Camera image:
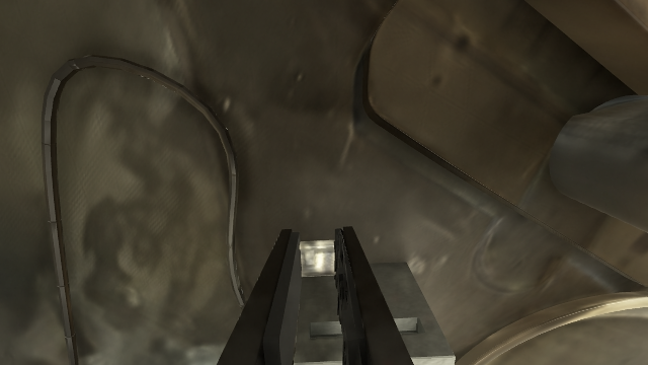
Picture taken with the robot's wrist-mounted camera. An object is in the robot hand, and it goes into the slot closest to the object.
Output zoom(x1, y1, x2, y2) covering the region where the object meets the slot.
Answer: zoom(270, 215, 420, 365)
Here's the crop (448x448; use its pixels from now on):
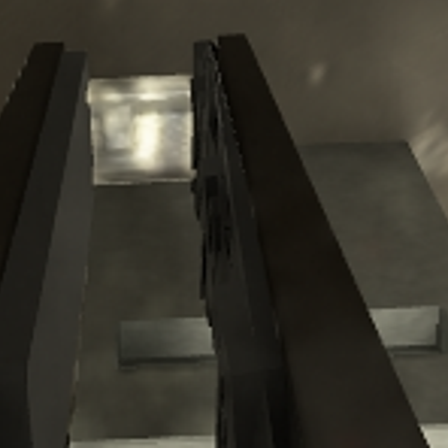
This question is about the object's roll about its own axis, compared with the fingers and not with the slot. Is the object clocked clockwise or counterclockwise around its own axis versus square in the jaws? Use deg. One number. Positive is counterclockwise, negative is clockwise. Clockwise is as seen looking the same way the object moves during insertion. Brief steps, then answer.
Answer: Across its leading end, its midline runs from (84, 178) to (206, 171)
Square in the fingers, that would run from (84, 177) to (206, 172)
So it's rolled about 1° counterclockwise
Answer: 1
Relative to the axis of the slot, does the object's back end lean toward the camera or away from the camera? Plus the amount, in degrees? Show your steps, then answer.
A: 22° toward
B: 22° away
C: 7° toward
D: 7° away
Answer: If it were straight, the object would be seen about 49° from end-on
It's seen about 56° from end-on
Its back end leans 56 - 49 = 7° away from the camera, so its leading end points toward the camera
Answer: D
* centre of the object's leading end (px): (145, 174)
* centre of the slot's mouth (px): (178, 341)
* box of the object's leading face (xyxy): [83, 161, 208, 189]
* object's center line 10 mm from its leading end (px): (142, 104)
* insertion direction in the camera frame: [0.04, 0.94, 0.34]
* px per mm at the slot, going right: 6.9
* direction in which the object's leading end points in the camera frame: [0.04, 0.97, 0.24]
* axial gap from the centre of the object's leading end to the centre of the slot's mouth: 30.3 mm
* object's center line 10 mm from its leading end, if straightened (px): (141, 109)
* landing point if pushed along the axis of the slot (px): (155, 345)
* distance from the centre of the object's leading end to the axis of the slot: 3.3 mm
